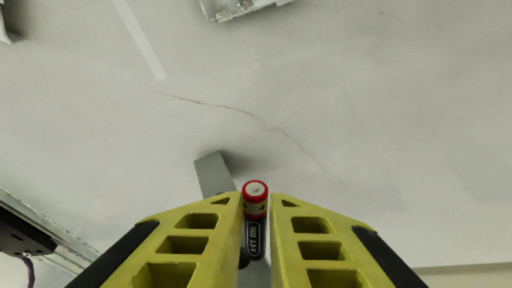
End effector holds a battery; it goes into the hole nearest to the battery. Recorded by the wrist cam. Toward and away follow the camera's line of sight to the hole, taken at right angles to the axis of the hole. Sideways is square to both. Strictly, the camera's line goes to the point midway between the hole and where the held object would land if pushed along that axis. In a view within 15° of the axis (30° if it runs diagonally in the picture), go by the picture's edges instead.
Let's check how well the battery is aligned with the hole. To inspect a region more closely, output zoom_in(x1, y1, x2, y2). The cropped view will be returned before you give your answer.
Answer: zoom_in(190, 168, 310, 288)
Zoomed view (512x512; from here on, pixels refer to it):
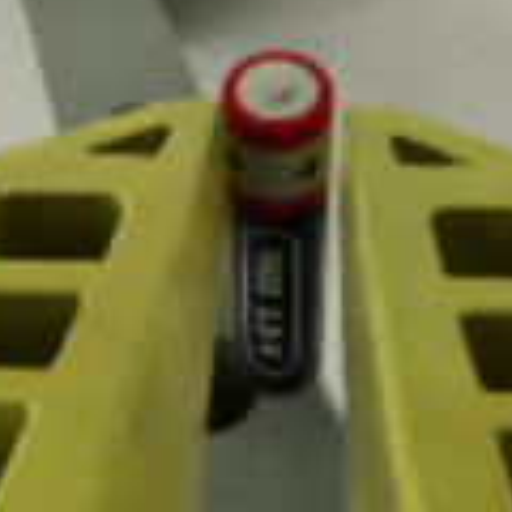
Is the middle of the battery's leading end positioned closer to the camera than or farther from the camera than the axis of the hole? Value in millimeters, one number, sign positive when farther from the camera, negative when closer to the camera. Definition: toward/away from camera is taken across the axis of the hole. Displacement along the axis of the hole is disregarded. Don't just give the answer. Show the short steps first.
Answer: Leading end at (278, 357), hole at (215, 384)
Gap along the axis ≈ 5.7 mm
Pushed straight in, it lands at (290, 379)
Its miss has a component of 42.2 px closer to the camera
Scale that way ≈ 7.92 px/mm
Offset = 42.2 / 7.92 = 5.3 mm
Final answer: -5.3
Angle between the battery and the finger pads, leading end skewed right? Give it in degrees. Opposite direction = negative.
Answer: 0
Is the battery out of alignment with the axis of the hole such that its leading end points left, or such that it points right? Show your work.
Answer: Leading end at (278, 357)
30 mm back along its center line: (277, 186)
If it were straight, that would be at (199, 215)
The difference has a component of 81.6 px right
At about 10.57 px/mm, that's 81.6 / 10.57 = 7.7 mm
Its back end leans asin(7.7 / 30) = 15° that way, so its leading end points left
Final answer: left
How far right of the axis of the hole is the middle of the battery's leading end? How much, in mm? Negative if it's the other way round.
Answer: 7.6
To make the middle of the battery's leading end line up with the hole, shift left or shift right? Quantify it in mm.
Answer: left, 7.6 mm
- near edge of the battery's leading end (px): (302, 395)
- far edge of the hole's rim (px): (194, 347)
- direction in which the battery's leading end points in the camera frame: [0.00, 0.81, 0.58]
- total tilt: 15°
